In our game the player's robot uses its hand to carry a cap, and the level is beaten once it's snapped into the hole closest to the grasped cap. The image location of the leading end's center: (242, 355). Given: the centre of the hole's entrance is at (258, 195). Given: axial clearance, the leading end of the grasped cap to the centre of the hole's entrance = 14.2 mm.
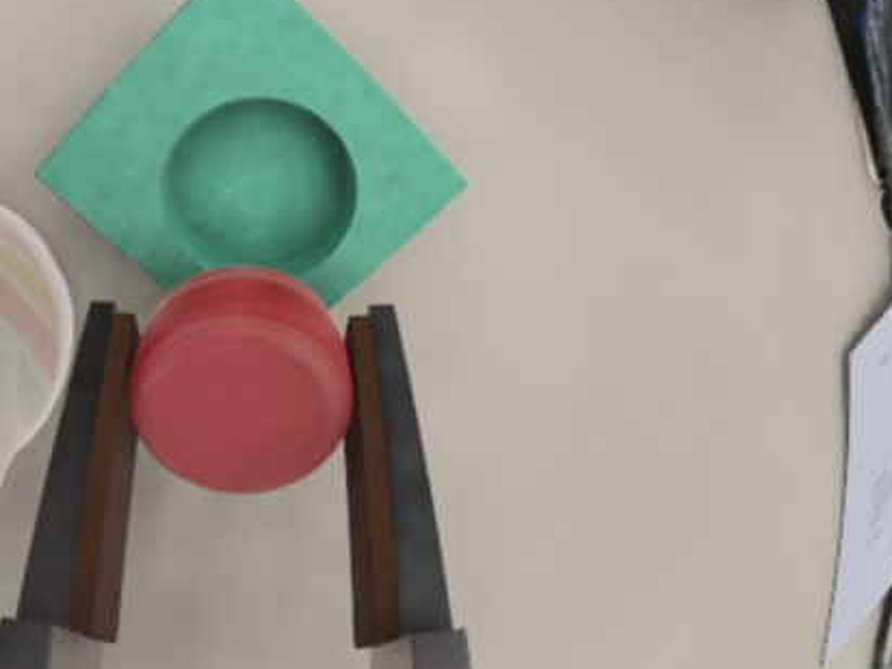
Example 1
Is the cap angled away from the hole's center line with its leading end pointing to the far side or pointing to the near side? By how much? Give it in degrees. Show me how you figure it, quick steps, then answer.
Leading end at (242, 355)
10 mm back along its center line: (240, 387)
If it were straight, that would be at (240, 392)
The difference has a component of 4.5 px to the near side
At about 5.38 px/mm, that's 4.5 / 5.38 = 0.8 mm
Its tail end leans asin(0.8 / 10) = 5° that way, so its leading end points to the far side
Answer: Far side, 5 deg
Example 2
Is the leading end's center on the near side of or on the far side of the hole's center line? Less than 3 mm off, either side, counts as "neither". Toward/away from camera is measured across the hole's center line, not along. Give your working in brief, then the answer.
Leading end at (242, 355), hole at (258, 195)
Gap along the axis ≈ 14.2 mm
Pushed straight in, it lands at (243, 313)
Its miss has a component of 117.6 px to the far side
Scale that way ≈ 5.23 px/mm
Offset = 117.6 / 5.23 = 22.5 mm
Answer: Far side
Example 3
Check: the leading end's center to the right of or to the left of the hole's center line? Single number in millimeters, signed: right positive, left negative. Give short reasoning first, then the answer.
Leading end at (242, 355), hole at (258, 195)
Gap along the axis ≈ 14.2 mm
Pushed straight in, it lands at (243, 313)
Its miss has a component of 13.7 px left
Scale that way ≈ 5.74 px/mm
Offset = 13.7 / 5.74 = 2.4 mm
Answer: -2.4
